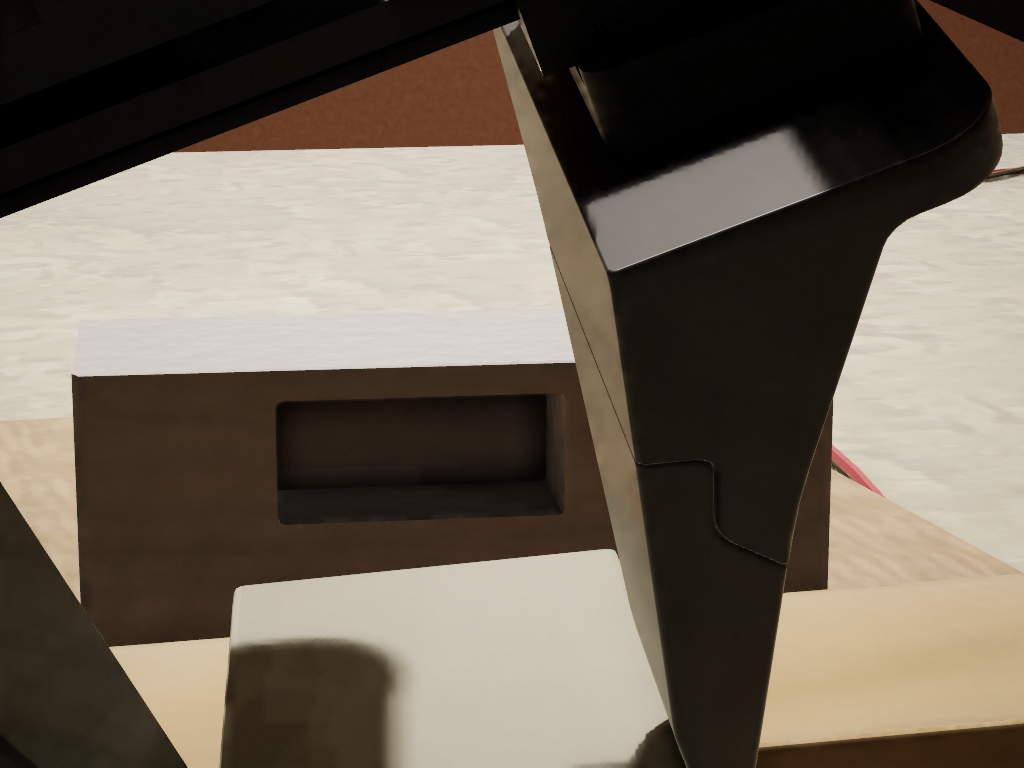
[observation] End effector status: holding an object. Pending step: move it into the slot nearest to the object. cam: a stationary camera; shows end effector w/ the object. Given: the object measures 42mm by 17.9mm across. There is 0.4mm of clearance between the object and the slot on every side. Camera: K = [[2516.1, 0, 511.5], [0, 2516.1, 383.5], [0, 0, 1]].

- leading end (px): (432, 640)
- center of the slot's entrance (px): (421, 458)
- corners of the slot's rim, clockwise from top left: (275, 401), (565, 393), (564, 514), (277, 525)
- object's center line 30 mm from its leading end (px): (446, 752)
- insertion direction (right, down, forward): [-0.13, -0.22, 0.97]
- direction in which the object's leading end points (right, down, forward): [-0.08, -0.27, 0.96]
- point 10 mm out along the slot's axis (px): (428, 476)
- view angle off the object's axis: 22 degrees
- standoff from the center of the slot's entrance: 97.4 mm
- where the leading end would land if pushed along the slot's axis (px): (366, 426)
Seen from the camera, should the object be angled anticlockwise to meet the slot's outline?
No
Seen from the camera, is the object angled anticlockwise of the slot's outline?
Yes
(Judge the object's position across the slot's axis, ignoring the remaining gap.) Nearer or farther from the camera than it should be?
nearer
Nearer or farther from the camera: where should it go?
farther
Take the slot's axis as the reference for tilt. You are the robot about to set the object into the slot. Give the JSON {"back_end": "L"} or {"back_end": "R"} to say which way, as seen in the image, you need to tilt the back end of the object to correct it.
{"back_end": "R"}
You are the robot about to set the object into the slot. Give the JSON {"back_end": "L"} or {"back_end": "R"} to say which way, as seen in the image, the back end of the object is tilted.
{"back_end": "L"}
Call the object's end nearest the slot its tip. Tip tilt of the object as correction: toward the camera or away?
As correction, the tip should be tilted 2° away from the camera.
